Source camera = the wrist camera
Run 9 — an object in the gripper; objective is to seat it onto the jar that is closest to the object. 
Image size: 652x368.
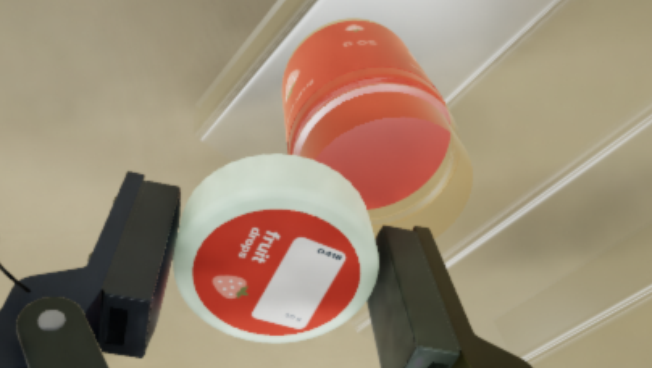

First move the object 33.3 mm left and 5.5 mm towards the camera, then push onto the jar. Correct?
Not yet. That move goes the wrong way. Shift the object 33.3 mm right and 5.5 mm towards the camera. Then slide it straight on.
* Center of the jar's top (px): (386, 194)
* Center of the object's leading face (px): (274, 236)
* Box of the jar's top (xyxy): [301, 116, 474, 257]
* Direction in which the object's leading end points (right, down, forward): [0.03, -0.58, 0.81]
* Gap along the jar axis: 3.1 mm
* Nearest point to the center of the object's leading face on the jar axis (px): (388, 200)
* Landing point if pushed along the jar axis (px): (274, 230)
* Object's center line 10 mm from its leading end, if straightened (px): (275, 259)
